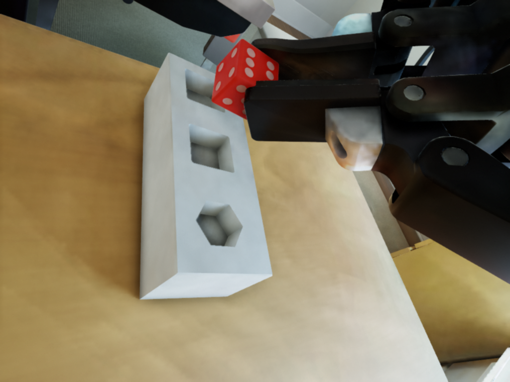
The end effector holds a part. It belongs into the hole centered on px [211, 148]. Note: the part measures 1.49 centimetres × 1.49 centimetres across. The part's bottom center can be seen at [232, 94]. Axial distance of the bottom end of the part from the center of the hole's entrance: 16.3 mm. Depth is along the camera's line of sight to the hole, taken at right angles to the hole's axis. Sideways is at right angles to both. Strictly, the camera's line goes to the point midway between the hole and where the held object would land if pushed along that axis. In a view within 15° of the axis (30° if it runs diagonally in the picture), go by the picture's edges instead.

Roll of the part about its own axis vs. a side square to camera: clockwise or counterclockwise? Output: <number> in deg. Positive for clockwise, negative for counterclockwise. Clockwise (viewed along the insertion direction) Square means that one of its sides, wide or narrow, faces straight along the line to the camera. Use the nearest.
-30

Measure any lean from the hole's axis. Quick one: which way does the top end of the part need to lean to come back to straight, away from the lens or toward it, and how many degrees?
Away from the lens, 11°

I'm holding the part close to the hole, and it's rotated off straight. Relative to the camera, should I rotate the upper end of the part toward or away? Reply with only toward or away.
away

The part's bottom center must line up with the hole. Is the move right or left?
Right

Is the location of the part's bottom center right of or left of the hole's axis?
Left

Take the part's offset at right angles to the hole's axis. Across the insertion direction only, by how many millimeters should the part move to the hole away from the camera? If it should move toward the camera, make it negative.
-9 mm

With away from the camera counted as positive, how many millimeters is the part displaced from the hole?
9 mm

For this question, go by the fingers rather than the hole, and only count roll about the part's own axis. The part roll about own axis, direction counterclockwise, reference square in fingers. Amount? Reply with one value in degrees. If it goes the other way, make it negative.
1

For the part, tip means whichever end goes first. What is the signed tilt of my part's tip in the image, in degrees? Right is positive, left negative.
-7°

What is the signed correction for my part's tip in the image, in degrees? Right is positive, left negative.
7°

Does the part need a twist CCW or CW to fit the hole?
It needs a 7° twist CCW.

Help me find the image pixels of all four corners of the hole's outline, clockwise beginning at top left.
[188, 123], [229, 136], [234, 173], [191, 162]

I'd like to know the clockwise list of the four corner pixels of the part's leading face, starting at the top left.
[215, 65], [251, 87], [248, 122], [210, 102]

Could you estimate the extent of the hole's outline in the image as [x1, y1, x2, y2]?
[188, 123, 234, 173]

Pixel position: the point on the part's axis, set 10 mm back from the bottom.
[250, 77]

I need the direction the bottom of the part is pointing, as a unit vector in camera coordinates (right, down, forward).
[-0.61, 0.26, 0.75]

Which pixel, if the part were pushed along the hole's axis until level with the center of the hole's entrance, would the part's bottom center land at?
[208, 124]

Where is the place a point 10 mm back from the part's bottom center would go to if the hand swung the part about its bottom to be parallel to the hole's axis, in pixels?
[249, 72]
